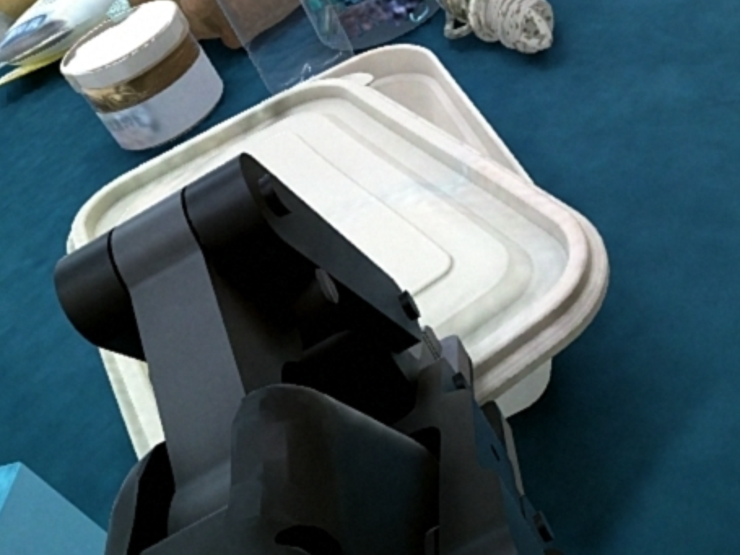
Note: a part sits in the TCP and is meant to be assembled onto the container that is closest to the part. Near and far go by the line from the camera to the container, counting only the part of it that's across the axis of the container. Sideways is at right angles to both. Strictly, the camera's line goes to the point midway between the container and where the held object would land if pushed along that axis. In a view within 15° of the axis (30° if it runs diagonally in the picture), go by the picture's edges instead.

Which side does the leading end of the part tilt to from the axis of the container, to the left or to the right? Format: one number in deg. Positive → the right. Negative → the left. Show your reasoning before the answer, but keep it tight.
Leading end at (301, 240)
10 mm back along its center line: (290, 217)
If it were straight, that would be at (287, 219)
The difference has a component of 3.6 px to the right
At about 3.2 px/mm, that's 3.6 / 3.2 = 1.1 mm
Its rear end leans asin(1.1 / 10) = 6° that way, so its leading end points to the left
Answer: -6
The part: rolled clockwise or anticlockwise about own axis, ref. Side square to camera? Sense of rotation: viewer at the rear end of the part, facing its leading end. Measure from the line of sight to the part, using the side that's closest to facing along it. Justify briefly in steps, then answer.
Across its leading end, its midline runs from (101, 356) to (473, 141)
Square to the camera, that would run from (97, 335) to (488, 154)
So it's rolled about 9° anticlockwise
Answer: anticlockwise
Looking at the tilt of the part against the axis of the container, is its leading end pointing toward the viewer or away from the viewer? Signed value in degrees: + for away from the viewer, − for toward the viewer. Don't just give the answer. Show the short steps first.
If it were straight, the part would be seen about 54° from end-on
It's seen about 55° from end-on
Its rear end leans 55 - 54 = 1° away from the viewer, so its leading end points toward the viewer
Answer: -1
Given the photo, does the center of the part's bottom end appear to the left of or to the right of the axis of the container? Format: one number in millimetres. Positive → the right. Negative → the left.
-12.3
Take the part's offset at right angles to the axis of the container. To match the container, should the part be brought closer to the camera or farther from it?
Farther
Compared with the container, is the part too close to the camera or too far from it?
Too close
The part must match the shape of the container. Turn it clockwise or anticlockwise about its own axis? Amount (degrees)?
clockwise, 15 deg
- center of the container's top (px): (320, 202)
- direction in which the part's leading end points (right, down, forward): [0.27, 0.80, 0.54]
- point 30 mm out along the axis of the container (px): (283, 139)
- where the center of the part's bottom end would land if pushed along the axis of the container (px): (314, 260)
